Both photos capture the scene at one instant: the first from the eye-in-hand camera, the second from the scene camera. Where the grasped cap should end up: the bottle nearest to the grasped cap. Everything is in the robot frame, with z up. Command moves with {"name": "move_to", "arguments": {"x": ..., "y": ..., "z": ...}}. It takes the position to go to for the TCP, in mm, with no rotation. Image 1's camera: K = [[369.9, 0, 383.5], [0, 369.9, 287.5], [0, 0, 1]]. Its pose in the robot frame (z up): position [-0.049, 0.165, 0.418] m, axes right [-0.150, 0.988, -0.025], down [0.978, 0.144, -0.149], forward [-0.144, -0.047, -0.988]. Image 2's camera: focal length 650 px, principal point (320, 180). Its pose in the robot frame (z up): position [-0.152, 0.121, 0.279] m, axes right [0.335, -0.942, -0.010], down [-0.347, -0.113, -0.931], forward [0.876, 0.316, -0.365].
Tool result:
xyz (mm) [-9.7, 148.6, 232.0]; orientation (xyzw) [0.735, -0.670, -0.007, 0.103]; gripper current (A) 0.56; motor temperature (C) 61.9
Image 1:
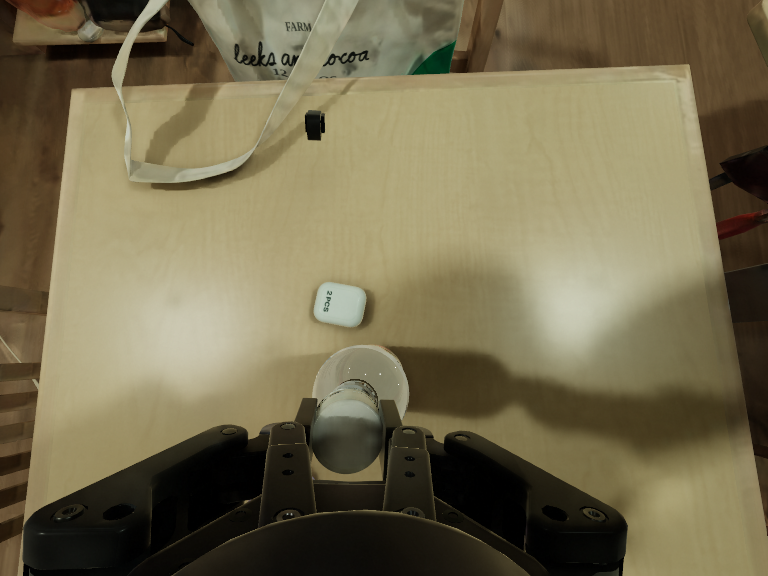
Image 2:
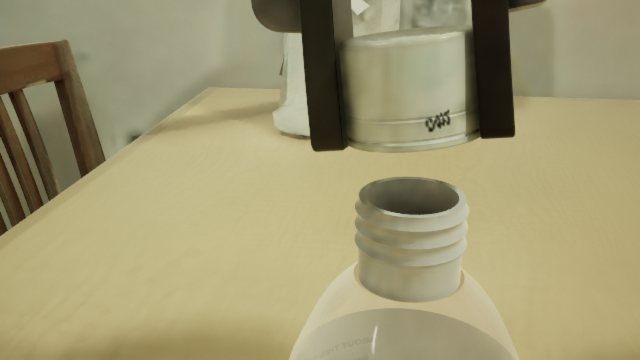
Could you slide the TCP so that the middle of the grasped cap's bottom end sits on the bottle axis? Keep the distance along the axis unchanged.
{"name": "move_to", "arguments": {"x": -12.9, "y": 148.1, "z": 232.0}}
